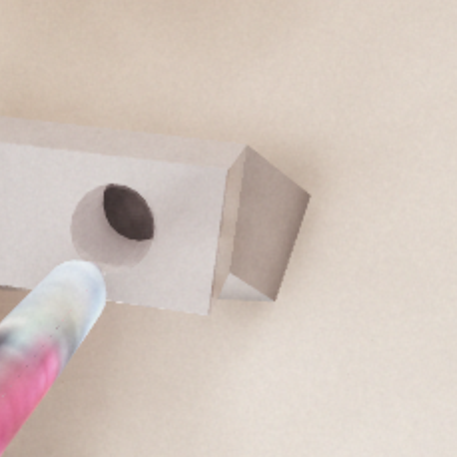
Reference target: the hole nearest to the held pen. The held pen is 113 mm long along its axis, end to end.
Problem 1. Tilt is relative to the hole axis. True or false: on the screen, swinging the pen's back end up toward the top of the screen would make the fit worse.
False
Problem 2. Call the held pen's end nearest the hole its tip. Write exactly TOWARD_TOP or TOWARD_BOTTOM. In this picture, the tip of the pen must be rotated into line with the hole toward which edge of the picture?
TOWARD_BOTTOM
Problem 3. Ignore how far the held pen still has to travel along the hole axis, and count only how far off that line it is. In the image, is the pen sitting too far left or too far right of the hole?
Left
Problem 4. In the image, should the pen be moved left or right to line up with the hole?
Right
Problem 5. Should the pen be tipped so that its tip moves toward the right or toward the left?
Its tip should move toward the left.
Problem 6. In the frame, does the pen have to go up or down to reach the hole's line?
It has to go up in the frame.
